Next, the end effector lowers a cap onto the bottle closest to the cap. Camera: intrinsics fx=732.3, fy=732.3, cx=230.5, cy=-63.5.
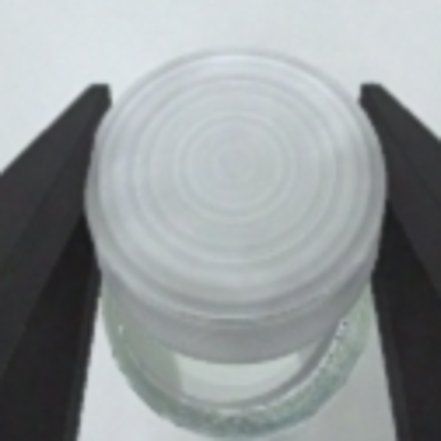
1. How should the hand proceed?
Tilt the cap's back end 21° down in the image, pivoting on its leading end. Move the cap 3 mm left and 8 mm down in the image. Then push it straight on.
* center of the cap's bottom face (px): (236, 209)
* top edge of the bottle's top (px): (224, 155)
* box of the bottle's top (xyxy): [113, 156, 335, 402]
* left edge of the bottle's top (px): (113, 271)
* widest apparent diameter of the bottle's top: 246 px
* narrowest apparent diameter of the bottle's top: 222 px
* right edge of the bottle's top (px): (337, 270)
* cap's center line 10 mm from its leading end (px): (234, 173)
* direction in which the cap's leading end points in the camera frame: [0.03, 0.73, 0.68]

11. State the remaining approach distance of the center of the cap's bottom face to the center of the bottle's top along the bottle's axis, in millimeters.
Can't tell exactly from nearly end-on: about 4 to 17 mm. A side view would help.
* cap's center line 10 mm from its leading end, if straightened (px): (232, 201)
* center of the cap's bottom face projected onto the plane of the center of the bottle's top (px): (240, 218)
